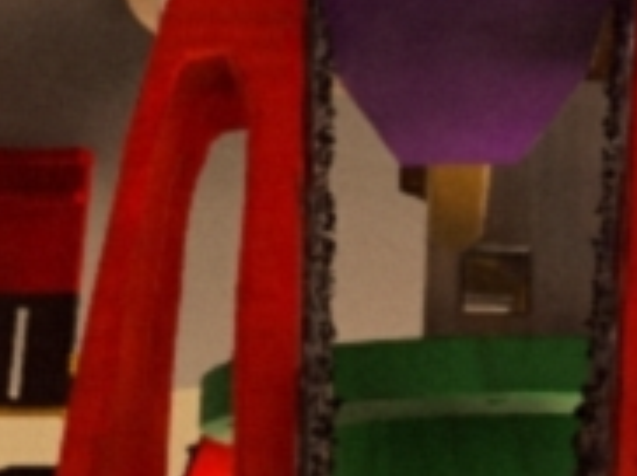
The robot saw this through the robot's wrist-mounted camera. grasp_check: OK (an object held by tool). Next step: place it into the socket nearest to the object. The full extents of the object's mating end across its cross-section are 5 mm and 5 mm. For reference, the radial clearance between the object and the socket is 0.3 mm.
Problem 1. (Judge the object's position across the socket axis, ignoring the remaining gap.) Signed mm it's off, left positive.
3.8 mm

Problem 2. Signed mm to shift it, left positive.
-3.8 mm

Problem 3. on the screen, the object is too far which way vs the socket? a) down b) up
b
